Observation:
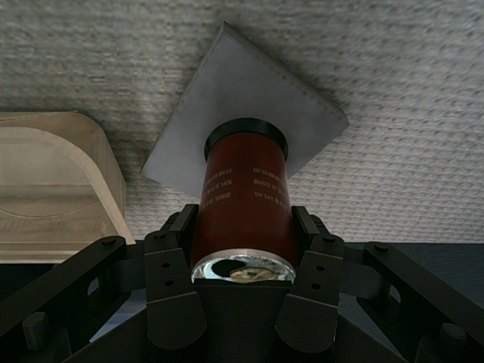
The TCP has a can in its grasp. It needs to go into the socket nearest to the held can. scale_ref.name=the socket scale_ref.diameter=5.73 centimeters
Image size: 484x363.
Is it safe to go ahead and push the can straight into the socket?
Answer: Not yet. Move the can 6 mm towards the camera. Then slide it straight in.
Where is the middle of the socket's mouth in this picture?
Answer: x=246, y=154
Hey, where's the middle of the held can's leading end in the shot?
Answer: x=246, y=161
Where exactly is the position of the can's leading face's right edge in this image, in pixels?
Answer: x=283, y=161
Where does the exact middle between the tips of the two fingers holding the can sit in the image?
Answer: x=244, y=223
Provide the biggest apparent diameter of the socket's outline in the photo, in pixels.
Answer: 84
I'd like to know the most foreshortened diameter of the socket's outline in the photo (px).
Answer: 66
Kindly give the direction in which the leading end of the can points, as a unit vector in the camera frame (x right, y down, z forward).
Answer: [0.02, -0.69, 0.72]
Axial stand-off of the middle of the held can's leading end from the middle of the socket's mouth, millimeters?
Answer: 1 mm
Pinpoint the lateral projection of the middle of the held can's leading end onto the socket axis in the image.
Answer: x=246, y=155
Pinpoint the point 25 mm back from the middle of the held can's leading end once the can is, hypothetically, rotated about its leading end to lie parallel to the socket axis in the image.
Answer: x=246, y=187
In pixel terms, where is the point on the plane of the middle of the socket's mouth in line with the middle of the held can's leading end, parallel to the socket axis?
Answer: x=245, y=160
